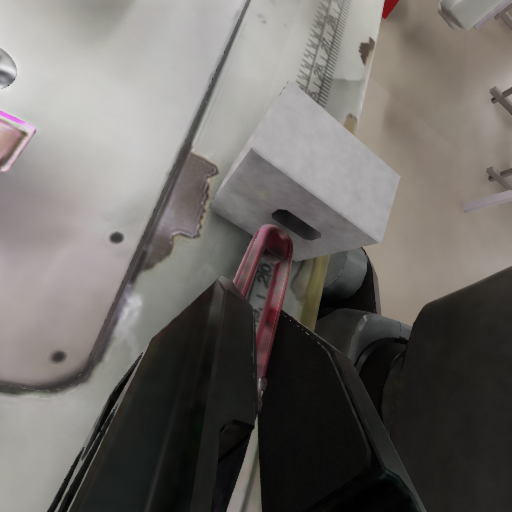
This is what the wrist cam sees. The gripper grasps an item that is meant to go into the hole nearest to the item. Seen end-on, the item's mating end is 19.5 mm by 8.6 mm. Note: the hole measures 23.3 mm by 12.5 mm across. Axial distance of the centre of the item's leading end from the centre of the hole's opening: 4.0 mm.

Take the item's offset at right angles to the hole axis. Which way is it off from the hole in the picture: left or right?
Left
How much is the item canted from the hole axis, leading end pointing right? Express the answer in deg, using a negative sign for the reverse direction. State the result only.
-5
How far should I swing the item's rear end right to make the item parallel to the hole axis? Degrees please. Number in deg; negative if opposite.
-5
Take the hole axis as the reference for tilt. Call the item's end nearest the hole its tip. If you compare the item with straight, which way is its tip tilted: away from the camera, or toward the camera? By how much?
Away from the camera, 23 degrees
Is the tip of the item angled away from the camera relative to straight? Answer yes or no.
yes
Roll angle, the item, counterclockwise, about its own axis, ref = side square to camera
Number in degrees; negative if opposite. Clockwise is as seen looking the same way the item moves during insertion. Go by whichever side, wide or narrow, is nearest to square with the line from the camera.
-25
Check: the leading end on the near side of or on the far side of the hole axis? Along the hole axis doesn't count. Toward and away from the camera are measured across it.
far side
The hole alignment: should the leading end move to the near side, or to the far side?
near side
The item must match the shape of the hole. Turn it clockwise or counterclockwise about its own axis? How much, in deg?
1 degree counterclockwise
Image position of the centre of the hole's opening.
(296, 225)
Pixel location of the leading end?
(277, 232)
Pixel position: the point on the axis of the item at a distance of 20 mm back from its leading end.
(267, 263)
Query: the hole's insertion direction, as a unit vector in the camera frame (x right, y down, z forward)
[0.40, -0.86, 0.31]
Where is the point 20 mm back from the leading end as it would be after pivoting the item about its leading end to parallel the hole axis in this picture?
(260, 271)
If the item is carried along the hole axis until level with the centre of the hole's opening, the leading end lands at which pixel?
(281, 225)
